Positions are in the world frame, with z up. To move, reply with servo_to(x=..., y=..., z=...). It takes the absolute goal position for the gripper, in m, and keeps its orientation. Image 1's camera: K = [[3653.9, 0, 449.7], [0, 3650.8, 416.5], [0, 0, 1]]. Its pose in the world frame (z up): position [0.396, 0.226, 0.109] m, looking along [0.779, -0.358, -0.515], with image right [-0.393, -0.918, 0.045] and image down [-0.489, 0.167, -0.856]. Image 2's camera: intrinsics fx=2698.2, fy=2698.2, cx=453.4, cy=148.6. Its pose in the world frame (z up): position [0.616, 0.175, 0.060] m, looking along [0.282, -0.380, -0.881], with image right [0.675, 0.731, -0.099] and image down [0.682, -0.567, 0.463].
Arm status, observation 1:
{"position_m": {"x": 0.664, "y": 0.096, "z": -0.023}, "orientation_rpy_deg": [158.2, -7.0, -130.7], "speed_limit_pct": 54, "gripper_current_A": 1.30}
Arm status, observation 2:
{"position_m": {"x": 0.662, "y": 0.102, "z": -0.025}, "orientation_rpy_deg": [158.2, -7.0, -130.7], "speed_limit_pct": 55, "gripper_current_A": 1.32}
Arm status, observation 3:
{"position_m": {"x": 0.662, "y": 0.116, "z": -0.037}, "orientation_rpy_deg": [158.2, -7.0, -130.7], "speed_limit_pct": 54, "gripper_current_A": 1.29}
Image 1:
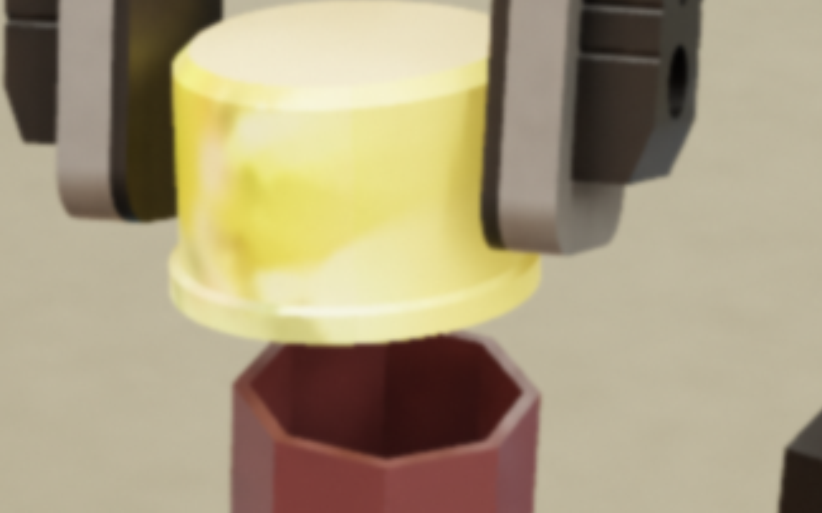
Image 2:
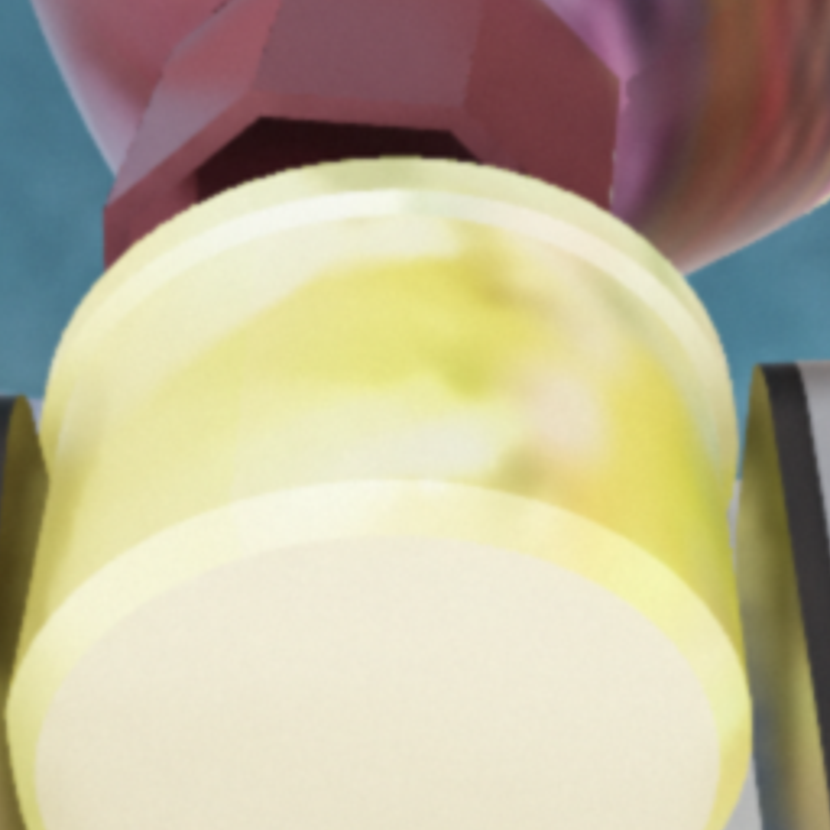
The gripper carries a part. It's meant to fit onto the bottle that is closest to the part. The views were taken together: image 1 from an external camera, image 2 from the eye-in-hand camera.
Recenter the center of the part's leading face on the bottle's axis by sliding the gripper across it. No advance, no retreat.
servo_to(x=0.660, y=0.113, z=-0.037)

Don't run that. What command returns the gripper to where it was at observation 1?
servo_to(x=0.664, y=0.096, z=-0.023)
